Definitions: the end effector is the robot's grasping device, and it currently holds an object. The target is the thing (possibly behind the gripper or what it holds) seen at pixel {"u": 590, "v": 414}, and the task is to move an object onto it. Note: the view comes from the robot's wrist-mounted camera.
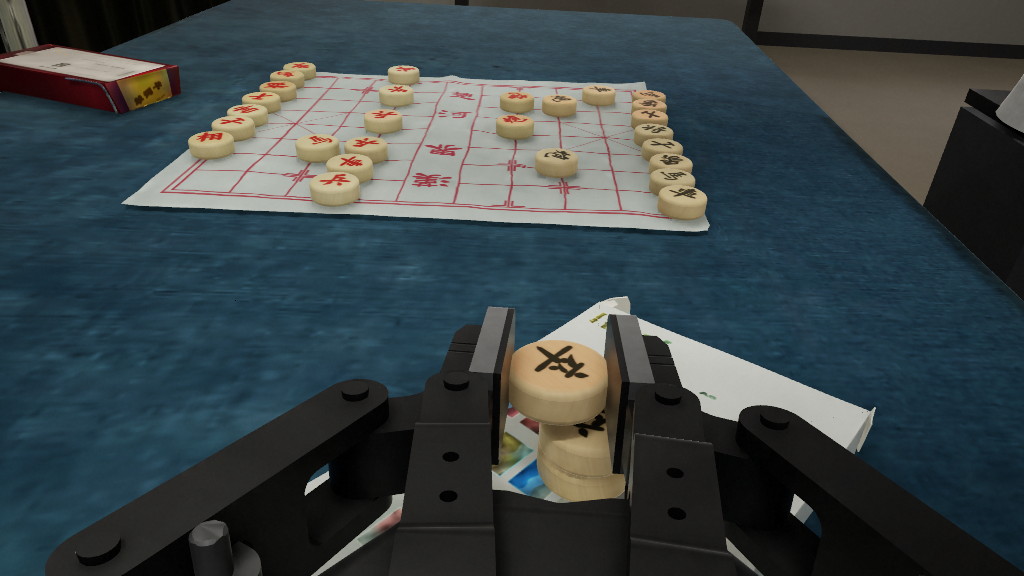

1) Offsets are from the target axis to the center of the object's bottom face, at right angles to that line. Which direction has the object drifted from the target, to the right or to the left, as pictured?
It has drifted to the left.
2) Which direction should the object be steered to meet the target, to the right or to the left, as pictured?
It should be steered to the right.
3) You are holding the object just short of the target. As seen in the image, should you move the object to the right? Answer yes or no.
Yes
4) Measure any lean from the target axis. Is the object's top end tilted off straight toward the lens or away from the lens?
Away from the lens, 4.8 degrees.
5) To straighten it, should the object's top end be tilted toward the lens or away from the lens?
Toward the lens, 4.8 degrees.
